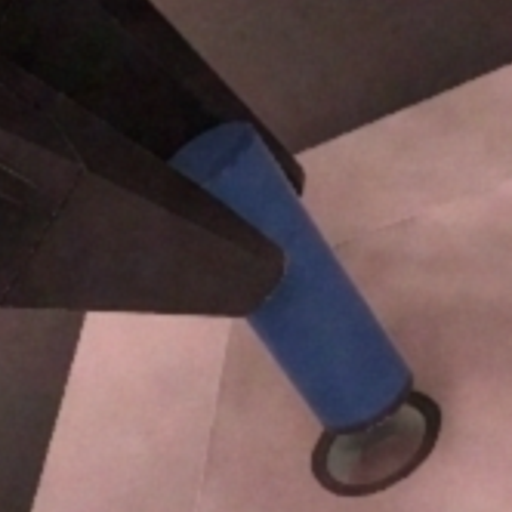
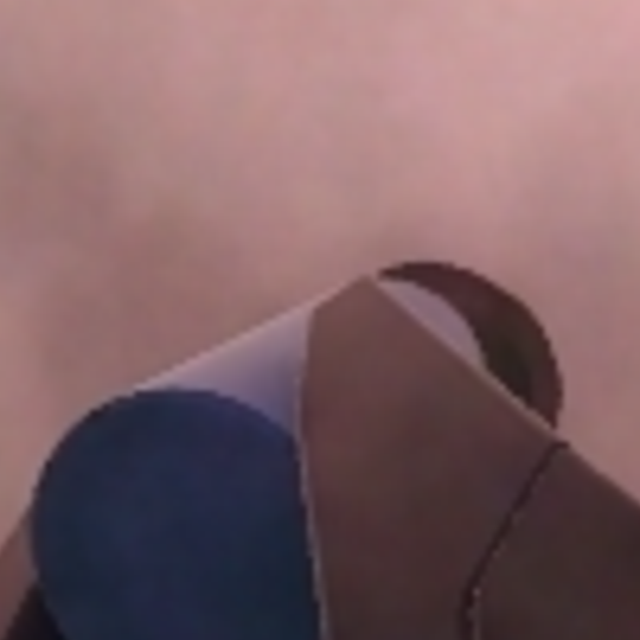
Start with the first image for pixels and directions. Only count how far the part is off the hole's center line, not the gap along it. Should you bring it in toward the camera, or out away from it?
Out away from it

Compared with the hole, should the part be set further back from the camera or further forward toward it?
Further back

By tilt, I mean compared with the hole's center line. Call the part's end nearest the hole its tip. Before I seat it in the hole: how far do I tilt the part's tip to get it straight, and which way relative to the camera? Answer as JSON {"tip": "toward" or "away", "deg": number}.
{"tip": "away", "deg": 4}

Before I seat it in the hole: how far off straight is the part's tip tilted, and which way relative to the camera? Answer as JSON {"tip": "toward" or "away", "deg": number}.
{"tip": "toward", "deg": 4}

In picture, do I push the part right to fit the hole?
No

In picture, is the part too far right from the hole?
Yes
